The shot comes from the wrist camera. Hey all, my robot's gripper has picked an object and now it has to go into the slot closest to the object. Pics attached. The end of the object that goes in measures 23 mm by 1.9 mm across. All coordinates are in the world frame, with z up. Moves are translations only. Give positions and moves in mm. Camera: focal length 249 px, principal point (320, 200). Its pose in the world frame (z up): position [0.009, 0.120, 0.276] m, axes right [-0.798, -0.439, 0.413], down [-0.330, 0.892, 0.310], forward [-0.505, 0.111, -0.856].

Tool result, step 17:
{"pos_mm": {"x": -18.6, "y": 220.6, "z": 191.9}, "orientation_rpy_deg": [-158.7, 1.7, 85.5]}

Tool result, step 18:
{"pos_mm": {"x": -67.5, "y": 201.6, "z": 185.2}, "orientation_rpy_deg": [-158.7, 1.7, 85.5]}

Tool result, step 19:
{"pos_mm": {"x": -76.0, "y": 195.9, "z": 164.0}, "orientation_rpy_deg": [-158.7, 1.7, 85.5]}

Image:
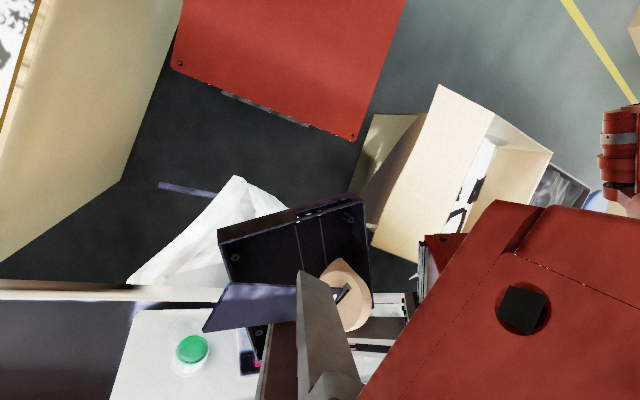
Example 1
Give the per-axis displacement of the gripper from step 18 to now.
{"x": -8.5, "y": -5.7, "z": -21.2}
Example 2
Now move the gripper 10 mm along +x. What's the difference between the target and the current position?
{"x": 10.0, "y": 0.0, "z": 0.0}
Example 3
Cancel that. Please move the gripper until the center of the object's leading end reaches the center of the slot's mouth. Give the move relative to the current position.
{"x": -0.1, "y": -0.5, "z": -0.4}
